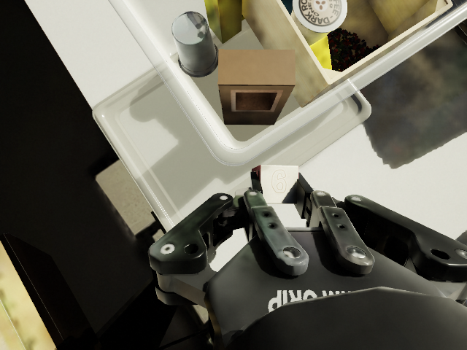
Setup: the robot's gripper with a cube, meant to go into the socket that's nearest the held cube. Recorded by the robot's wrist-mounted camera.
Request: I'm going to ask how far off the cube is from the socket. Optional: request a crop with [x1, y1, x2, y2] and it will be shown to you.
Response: [170, 60, 370, 260]
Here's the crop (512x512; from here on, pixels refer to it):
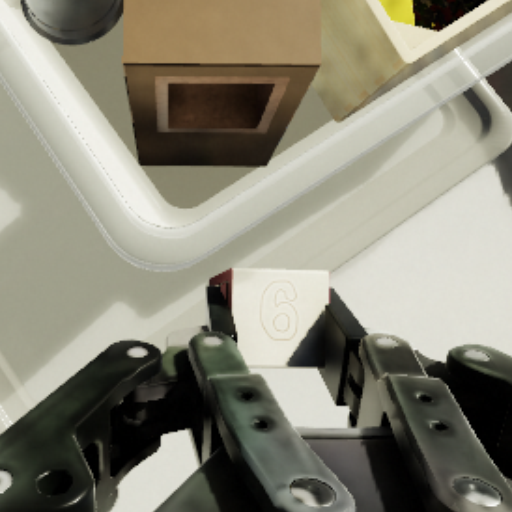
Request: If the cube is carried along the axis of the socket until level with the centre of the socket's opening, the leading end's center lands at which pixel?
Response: (263, 103)
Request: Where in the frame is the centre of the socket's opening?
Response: (216, 107)
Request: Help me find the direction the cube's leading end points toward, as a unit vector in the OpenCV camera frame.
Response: [0.02, -1.00, 0.09]
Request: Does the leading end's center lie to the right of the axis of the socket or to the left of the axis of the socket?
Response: right
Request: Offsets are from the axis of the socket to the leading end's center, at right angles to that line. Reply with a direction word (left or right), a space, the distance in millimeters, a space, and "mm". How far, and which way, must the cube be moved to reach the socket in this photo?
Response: left 16.0 mm
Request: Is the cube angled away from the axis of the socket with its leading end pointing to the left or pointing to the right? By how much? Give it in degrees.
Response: 0°
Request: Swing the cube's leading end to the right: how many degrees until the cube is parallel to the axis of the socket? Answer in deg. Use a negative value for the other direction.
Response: 0
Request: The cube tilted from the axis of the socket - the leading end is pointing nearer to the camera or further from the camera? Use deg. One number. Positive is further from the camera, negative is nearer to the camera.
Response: -1
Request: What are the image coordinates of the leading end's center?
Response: (264, 274)
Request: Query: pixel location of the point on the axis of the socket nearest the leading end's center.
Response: (215, 275)
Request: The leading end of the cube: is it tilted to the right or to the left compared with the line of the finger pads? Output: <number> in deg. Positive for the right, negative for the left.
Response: 0
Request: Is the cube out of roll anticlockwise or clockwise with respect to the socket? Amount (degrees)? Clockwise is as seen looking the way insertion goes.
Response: clockwise, 9°
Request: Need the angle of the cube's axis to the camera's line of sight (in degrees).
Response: 83°
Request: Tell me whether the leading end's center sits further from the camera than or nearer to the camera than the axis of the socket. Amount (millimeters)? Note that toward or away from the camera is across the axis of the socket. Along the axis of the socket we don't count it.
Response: nearer, 1.5 mm
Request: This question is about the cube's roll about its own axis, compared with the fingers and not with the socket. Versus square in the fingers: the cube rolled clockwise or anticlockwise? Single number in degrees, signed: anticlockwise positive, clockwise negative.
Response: -9
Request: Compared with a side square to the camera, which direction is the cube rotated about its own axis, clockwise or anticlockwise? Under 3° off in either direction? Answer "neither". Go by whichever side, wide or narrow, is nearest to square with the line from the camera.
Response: clockwise
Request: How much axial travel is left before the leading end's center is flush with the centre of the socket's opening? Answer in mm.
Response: 59.0 mm
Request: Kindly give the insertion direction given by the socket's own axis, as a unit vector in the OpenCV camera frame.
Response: [0.02, -0.99, 0.10]
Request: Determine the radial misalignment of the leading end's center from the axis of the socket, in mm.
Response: 16.1 mm
